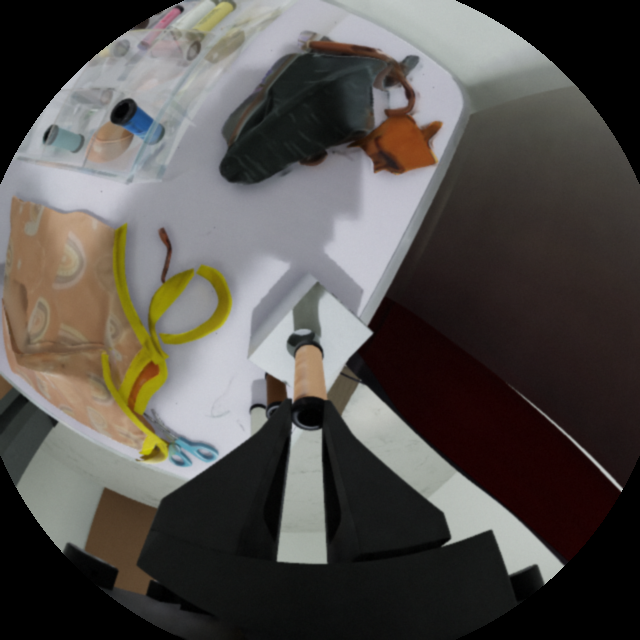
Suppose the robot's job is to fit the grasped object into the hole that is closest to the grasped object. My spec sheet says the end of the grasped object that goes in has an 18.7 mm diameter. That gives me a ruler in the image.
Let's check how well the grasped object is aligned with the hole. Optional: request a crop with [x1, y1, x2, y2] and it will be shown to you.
[280, 320, 400, 440]
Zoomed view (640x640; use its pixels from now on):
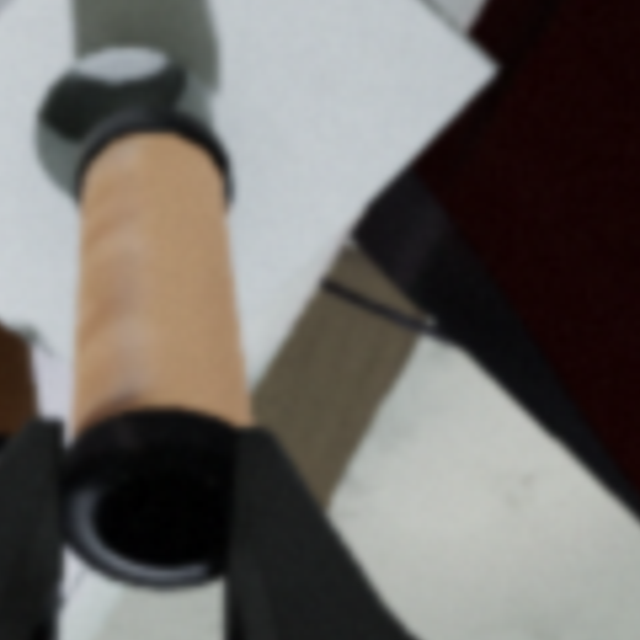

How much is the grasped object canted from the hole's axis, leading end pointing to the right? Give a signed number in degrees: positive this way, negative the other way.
10
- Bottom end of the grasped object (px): (153, 172)
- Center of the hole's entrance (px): (125, 132)
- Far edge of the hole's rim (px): (149, 206)
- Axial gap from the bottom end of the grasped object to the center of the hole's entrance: 11.5 mm
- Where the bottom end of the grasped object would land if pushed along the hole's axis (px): (138, 129)
